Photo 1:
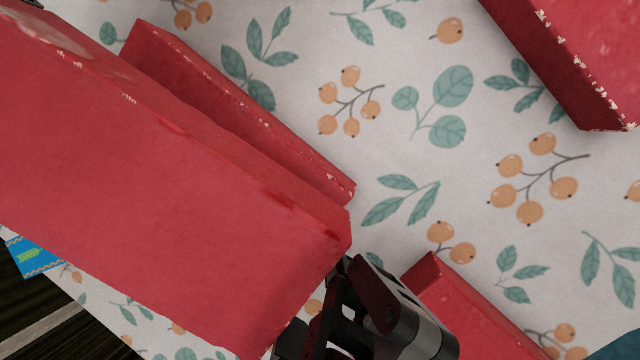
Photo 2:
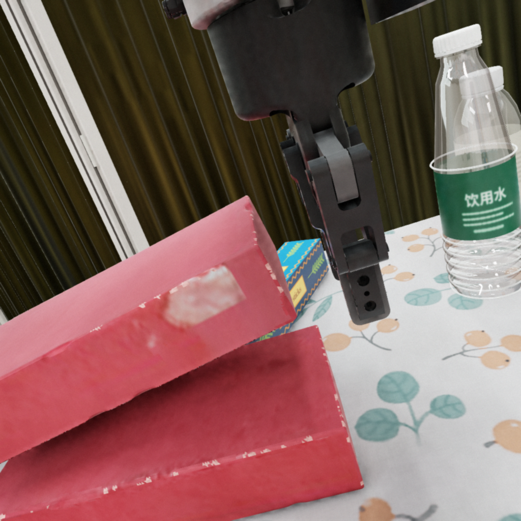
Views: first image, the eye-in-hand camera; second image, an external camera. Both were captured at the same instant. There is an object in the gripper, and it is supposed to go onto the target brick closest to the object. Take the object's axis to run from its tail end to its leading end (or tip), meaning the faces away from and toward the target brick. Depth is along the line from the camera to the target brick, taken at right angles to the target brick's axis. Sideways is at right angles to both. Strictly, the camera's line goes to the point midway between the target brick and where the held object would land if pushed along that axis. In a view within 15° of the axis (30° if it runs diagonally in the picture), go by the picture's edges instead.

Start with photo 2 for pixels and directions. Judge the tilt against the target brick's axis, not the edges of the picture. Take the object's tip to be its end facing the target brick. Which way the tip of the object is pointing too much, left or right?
It points too much to the right.

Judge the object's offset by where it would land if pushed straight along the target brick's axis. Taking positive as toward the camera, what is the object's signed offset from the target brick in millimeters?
-14.3 mm

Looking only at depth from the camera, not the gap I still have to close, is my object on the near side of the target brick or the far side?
It's on the far side.

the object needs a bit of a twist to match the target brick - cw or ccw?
cw

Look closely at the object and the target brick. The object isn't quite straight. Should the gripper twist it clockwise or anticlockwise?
clockwise

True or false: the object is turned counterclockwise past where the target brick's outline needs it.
True

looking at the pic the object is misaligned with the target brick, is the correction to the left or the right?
to the right
